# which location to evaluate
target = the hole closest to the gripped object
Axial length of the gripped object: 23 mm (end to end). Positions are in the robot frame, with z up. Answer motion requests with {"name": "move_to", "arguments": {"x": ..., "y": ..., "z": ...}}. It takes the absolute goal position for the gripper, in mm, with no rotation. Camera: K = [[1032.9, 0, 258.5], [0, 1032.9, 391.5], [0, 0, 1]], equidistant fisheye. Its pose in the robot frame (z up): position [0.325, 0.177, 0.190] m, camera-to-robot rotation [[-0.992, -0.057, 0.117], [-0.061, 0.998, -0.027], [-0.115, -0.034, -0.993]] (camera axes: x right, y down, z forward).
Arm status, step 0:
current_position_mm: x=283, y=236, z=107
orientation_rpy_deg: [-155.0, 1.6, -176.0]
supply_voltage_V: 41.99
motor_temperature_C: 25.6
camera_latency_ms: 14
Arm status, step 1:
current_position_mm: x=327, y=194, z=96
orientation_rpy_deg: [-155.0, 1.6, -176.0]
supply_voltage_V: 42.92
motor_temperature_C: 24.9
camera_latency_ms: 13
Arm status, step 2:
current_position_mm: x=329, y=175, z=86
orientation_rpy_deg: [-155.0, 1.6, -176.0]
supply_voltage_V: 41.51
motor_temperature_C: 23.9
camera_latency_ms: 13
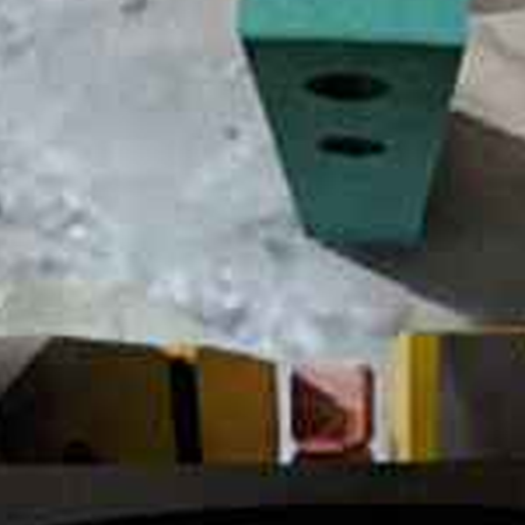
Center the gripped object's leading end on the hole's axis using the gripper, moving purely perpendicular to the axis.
{"name": "move_to", "arguments": {"x": 329, "y": 175, "z": 84}}
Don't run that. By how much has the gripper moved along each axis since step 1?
x=2, y=-19, z=-10
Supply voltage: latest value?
41.51 V
